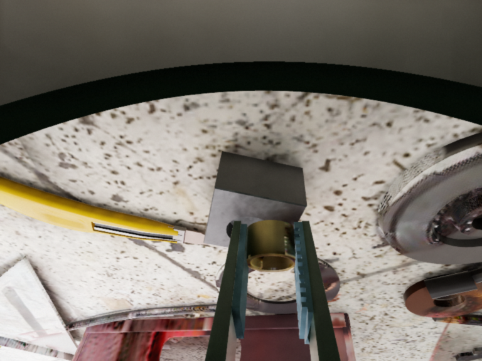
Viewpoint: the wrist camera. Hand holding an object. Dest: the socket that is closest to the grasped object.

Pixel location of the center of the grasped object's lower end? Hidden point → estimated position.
[271, 231]
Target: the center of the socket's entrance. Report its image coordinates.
[249, 231]
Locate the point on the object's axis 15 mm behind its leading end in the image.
[271, 259]
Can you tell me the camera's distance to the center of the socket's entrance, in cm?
17.2 cm
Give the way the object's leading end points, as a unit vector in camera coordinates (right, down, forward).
[0.05, -0.81, 0.58]
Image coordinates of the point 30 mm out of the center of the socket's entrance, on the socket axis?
[246, 279]
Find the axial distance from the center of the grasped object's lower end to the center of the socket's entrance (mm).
9.4 mm
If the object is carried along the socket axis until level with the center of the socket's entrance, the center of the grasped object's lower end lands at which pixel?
[271, 217]
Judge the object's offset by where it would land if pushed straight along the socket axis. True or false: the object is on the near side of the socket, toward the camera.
True
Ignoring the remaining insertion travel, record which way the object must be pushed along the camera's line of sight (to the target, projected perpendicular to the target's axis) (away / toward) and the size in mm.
Away, 13.5 mm
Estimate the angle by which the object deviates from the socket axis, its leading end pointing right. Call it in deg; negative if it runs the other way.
-2
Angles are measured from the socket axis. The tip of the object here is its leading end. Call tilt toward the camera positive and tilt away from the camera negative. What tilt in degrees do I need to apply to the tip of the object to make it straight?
-12°
